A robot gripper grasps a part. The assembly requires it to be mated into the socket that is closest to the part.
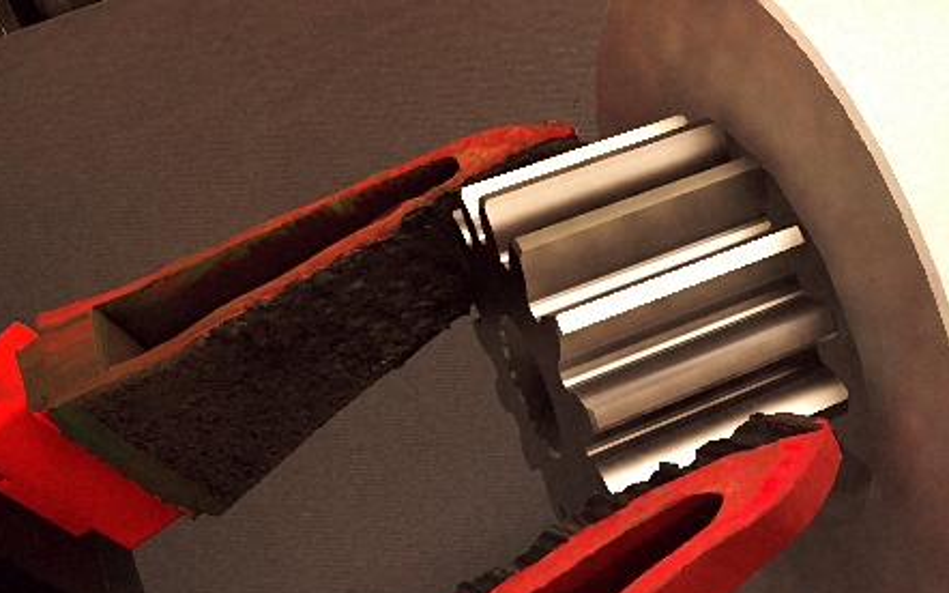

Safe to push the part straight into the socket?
Not yet. Move the part 3.1 mm down in the image and 2.3 mm away from the camera. Then slide it straight in.
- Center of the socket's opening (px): (752, 330)
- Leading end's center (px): (743, 304)
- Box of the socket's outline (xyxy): [656, 122, 872, 527]
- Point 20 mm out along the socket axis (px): (590, 397)
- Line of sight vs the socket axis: 69°
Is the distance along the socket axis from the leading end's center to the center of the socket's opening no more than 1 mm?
Yes
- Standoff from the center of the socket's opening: 0.8 mm
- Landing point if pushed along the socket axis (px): (749, 301)
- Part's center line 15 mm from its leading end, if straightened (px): (619, 354)
